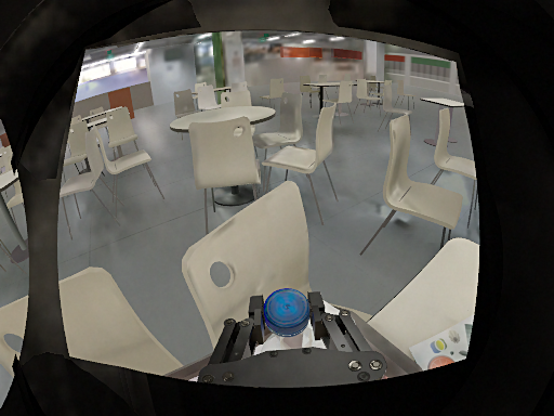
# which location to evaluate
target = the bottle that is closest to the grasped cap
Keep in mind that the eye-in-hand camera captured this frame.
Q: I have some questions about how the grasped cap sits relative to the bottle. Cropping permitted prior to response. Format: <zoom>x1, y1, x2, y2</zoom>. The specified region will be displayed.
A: <zoom>230, 270, 340, 380</zoom>
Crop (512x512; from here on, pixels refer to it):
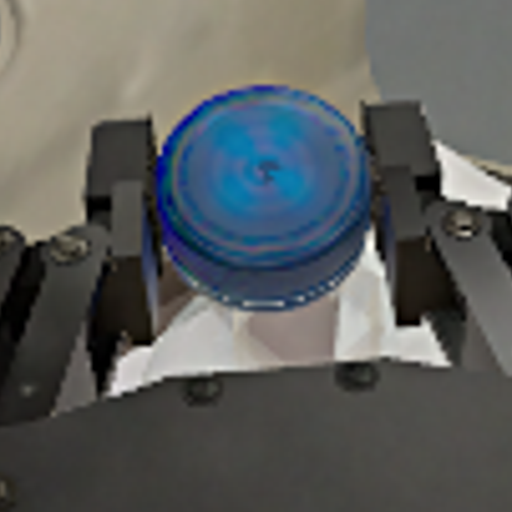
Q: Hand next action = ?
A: Swing the grasped cap's rear end 7 degrees to the far side, pivoting on its bottom. Shift the grasped cap 7 mm right and 1 mm to the near side. Then slide it straight on.
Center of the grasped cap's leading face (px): (265, 222)
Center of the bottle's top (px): (307, 303)
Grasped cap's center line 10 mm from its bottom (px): (264, 192)
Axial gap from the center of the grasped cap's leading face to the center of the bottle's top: 23 mm
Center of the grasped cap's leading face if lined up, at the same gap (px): (309, 229)
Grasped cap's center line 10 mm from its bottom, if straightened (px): (264, 185)
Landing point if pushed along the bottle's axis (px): (267, 296)
